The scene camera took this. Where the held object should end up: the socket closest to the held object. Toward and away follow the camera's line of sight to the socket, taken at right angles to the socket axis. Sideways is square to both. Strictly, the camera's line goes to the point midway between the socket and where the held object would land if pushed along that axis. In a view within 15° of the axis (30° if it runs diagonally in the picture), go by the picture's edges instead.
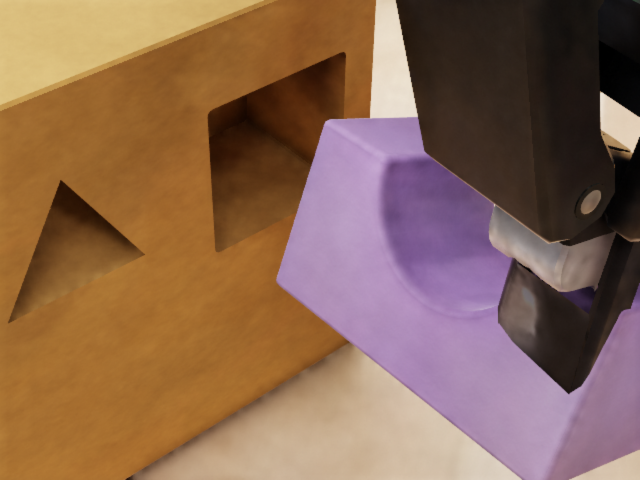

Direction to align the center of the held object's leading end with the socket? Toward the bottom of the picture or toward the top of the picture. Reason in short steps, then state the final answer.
Leading end at [358, 196], socket at [279, 153]
Gap along the axis ≈ 25.7 mm
Pushed straight in, it lands at [285, 142]
Its miss has a component of 11.7 px toward the top of the picture
Scale that way ≈ 4.31 px/mm
Offset = 11.7 / 4.31 = 2.7 mm
Answer: Down
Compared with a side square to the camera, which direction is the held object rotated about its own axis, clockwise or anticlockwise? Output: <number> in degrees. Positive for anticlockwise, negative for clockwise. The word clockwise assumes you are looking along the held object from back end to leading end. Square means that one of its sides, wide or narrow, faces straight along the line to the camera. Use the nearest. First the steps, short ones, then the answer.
Across its leading end, its midline runs from [333, 273] to [385, 115]
Square to the camera, that would run from [308, 269] to [409, 123]
So it's rolled about 26° anticlockwise
Answer: 26
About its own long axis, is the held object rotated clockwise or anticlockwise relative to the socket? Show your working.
Across its leading end, its midline runs from [333, 273] to [385, 115]
Matched to the socket, that would run from [357, 264] to [359, 122]
So it's rolled about 22° clockwise
Answer: Clockwise
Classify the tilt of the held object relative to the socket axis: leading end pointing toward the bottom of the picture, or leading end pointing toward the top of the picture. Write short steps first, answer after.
Leading end at [358, 196]
50 mm back along its center line: [531, 314]
If it were straight, that would be at [529, 321]
The difference has a component of 6.8 px toward the top of the picture
At about 5.15 px/mm, that's 6.8 / 5.15 = 1.3 mm
Its back end leans asin(1.3 / 50) = 1° that way, so its leading end points toward the bottom of the picture
Answer: Down
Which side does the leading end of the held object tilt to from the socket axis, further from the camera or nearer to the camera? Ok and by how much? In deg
1° further
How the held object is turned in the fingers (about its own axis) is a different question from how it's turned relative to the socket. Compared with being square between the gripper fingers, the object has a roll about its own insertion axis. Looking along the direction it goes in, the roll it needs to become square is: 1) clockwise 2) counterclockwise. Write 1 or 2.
2
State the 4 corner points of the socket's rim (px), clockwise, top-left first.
[207, 111], [346, 50], [341, 188], [215, 254]
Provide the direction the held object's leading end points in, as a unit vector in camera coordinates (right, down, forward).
[-0.65, -0.48, 0.59]
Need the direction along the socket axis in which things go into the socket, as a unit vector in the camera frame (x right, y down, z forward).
[-0.65, -0.51, 0.57]
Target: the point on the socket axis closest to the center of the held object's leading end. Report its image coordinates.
[353, 208]
